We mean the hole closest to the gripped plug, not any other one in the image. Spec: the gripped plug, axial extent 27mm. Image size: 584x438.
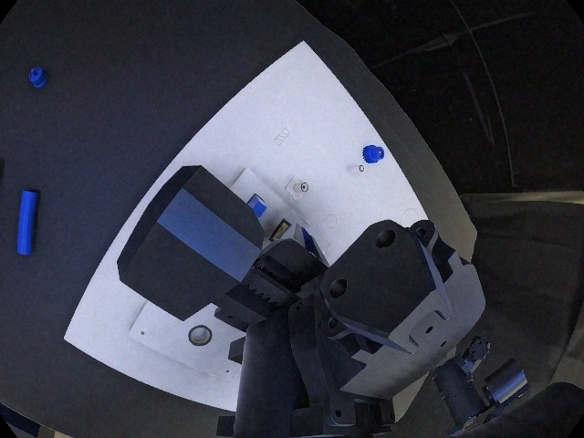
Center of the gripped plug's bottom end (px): (285, 234)
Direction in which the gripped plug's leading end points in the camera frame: [-0.38, -0.17, 0.91]
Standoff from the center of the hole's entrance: 10.5 mm
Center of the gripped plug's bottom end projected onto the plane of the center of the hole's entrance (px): (280, 233)
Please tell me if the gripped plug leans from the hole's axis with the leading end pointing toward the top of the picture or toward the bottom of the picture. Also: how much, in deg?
Up, 7°
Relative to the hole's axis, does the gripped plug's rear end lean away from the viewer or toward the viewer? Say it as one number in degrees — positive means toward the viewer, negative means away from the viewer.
6
